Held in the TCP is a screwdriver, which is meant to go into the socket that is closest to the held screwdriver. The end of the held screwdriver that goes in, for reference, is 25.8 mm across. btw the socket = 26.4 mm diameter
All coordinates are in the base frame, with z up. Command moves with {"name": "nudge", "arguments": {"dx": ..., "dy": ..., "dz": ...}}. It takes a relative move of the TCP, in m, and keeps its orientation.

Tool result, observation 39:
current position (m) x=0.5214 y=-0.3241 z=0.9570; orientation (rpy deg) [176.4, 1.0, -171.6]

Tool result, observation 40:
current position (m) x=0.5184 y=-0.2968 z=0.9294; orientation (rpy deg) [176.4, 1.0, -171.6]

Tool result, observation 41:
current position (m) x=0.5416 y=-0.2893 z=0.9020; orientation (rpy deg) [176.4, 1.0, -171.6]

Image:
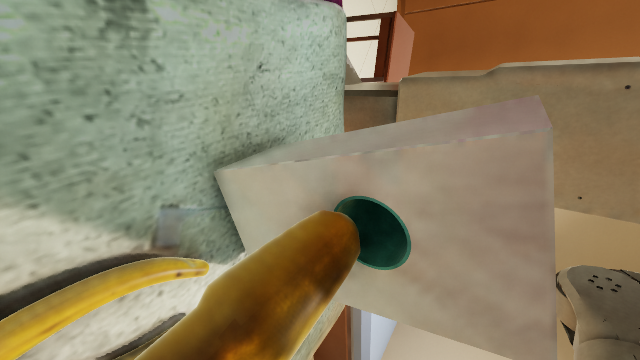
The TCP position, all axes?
x=0.5416 y=-0.2893 z=0.9020
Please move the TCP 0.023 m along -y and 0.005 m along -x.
{"name": "nudge", "arguments": {"dx": -0.0050, "dy": -0.0230, "dz": 0.0000}}
